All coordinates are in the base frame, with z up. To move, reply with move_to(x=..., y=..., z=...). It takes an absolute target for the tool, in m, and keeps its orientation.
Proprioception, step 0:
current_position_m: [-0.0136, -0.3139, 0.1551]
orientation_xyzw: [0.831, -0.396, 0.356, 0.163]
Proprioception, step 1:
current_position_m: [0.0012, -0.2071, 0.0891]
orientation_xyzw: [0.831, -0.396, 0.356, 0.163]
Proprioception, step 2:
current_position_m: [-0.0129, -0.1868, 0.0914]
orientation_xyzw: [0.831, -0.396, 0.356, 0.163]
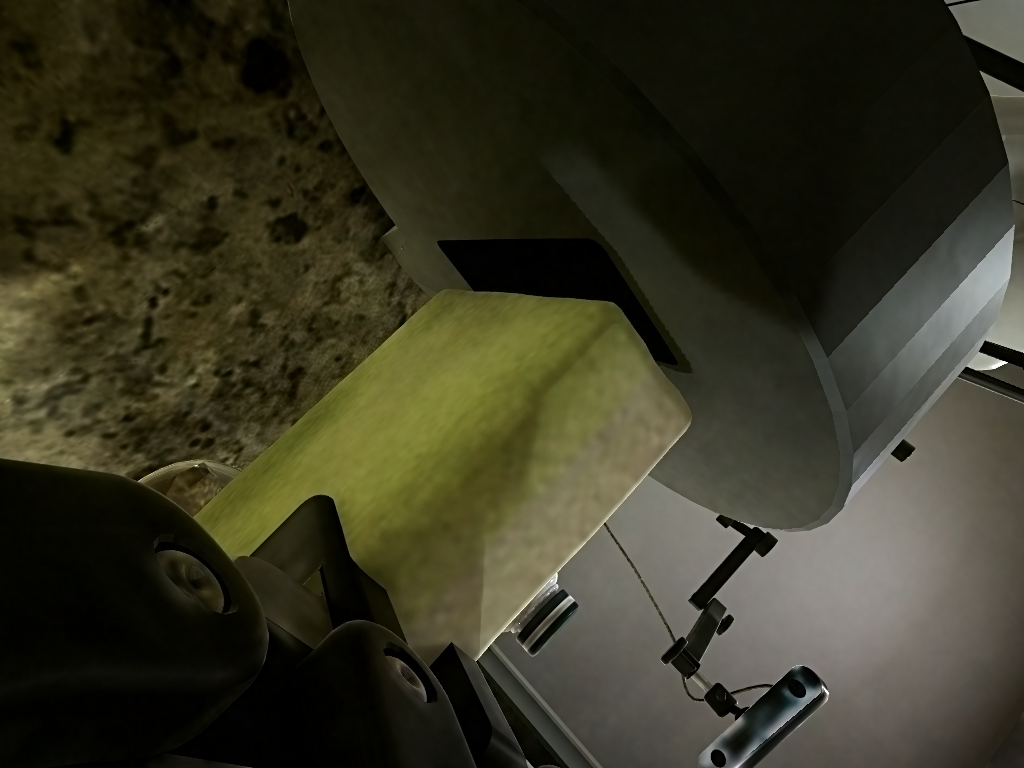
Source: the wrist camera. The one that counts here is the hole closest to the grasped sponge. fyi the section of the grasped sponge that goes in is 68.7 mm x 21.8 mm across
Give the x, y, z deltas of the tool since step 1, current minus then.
[-0.0141, 0.0203, 0.0023]

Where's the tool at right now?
[-0.0129, -0.1868, 0.0914]

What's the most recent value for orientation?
[0.831, -0.396, 0.356, 0.163]
